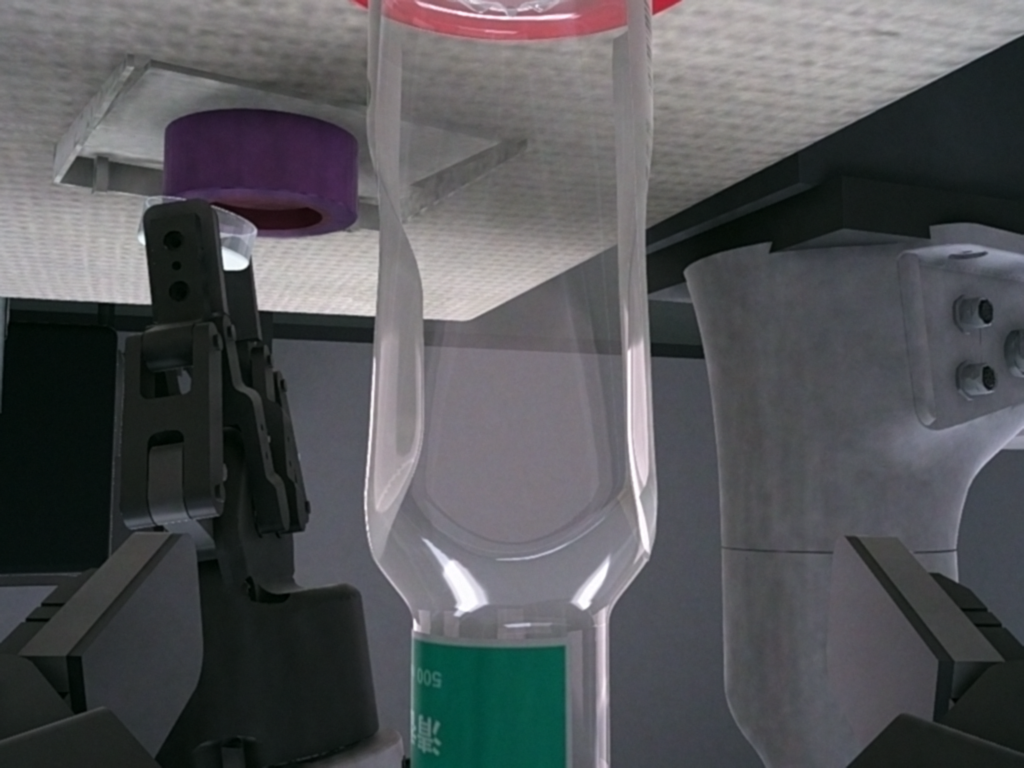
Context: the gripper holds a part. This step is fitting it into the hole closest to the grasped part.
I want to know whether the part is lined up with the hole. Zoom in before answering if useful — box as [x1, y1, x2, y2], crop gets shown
[0, 0, 430, 430]
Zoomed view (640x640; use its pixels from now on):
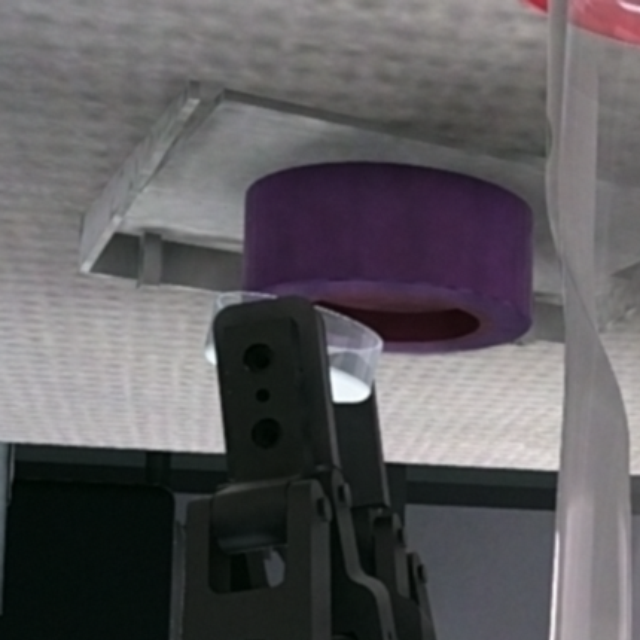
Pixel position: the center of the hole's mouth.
(389, 320)
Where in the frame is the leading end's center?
(300, 322)
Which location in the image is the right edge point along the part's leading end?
(383, 343)
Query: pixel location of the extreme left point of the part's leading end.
(215, 301)
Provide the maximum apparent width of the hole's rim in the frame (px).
184 px
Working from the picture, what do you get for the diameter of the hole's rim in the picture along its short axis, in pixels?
45 px
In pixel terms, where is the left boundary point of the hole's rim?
(296, 314)
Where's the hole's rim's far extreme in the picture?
(386, 341)
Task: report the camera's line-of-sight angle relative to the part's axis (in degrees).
77 deg
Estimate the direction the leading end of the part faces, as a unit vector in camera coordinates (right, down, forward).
[0.19, -0.97, 0.15]
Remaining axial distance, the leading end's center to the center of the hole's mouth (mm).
7 mm
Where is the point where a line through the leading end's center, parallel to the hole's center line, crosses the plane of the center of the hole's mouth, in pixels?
(301, 294)
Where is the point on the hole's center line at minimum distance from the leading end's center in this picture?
(389, 347)
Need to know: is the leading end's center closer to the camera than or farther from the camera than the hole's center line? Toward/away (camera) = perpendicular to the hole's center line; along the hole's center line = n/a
Closer
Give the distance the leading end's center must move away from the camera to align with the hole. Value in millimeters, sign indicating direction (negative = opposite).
19
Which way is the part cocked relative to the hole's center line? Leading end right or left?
Right
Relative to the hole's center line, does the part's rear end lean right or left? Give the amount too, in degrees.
Left, 12 deg
